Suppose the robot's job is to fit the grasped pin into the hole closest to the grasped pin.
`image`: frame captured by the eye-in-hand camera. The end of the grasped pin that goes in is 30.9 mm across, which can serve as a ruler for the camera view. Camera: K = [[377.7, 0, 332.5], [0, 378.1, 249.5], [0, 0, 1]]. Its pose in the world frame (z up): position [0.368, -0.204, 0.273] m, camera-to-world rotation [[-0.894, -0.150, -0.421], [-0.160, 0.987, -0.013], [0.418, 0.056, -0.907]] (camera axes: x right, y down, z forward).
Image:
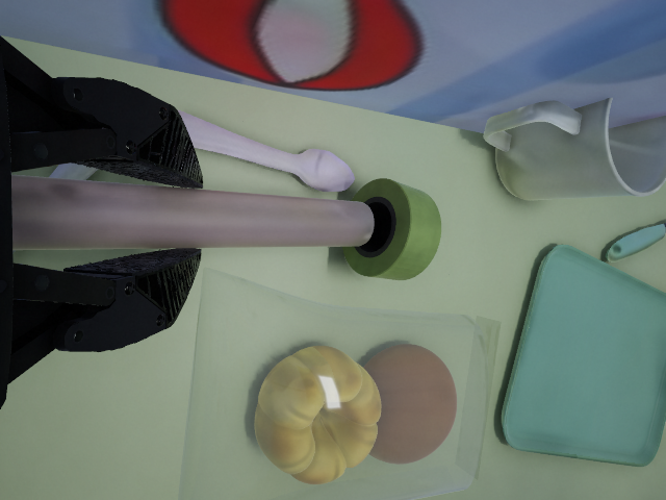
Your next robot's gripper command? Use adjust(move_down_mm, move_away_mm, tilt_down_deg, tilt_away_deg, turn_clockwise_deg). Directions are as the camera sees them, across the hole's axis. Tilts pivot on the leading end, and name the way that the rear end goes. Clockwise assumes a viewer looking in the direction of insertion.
adjust(0.1, -2.8, -9, 0, 0)
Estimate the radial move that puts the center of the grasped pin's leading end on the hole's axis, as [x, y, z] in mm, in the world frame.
[-0.6, 0.4, 2.7]
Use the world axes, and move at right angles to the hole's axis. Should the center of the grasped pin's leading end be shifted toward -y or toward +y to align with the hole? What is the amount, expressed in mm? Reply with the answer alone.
0.4 mm +y
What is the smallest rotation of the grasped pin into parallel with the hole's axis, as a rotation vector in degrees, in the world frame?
[2, -1, -8]
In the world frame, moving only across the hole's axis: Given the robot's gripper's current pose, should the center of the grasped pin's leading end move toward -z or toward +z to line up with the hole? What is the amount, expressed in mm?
2.7 mm +z
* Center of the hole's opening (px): (372, 227)
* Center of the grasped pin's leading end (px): (360, 224)
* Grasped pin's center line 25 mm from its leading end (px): (330, 223)
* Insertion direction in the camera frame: [0.78, 0.13, 0.61]
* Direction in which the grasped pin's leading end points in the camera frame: [0.81, -0.01, 0.59]
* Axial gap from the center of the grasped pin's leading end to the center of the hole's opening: 8.4 mm
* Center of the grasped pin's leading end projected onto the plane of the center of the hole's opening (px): (369, 226)
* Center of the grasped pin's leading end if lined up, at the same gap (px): (363, 224)
